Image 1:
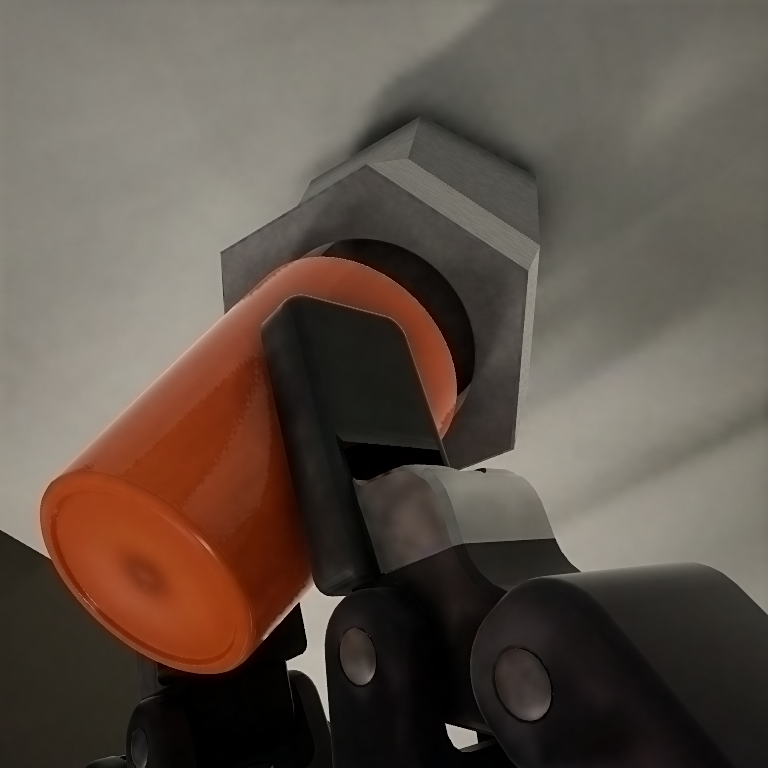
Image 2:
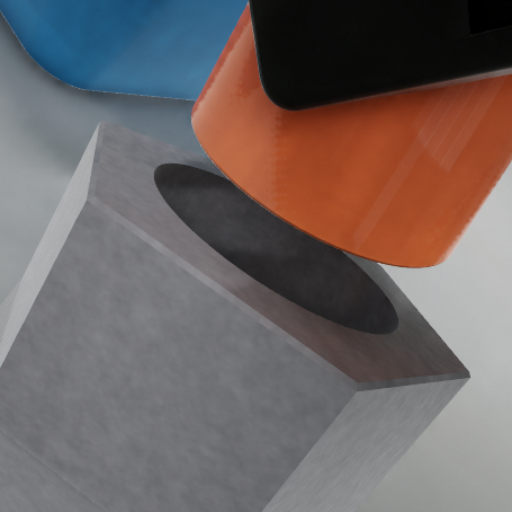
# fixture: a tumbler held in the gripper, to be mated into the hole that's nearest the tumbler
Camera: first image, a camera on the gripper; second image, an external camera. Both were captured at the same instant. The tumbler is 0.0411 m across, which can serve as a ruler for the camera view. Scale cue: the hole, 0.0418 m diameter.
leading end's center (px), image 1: (344, 369)
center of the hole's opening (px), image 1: (364, 350)
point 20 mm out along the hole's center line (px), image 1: (329, 384)
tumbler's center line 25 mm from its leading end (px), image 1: (267, 449)
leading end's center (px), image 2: (325, 172)
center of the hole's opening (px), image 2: (280, 241)
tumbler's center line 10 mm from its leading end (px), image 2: (362, 109)
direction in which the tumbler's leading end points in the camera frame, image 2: [-0.41, 0.74, 0.53]
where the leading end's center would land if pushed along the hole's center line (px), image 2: (280, 241)
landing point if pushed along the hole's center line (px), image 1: (364, 350)
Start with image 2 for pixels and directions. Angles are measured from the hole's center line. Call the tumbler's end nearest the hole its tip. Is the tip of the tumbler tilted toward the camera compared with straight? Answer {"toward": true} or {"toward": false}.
{"toward": false}
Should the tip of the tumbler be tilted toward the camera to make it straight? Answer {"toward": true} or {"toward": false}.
{"toward": true}
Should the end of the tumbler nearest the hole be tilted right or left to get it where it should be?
left
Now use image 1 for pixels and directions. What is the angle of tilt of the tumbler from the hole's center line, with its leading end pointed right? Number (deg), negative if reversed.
9
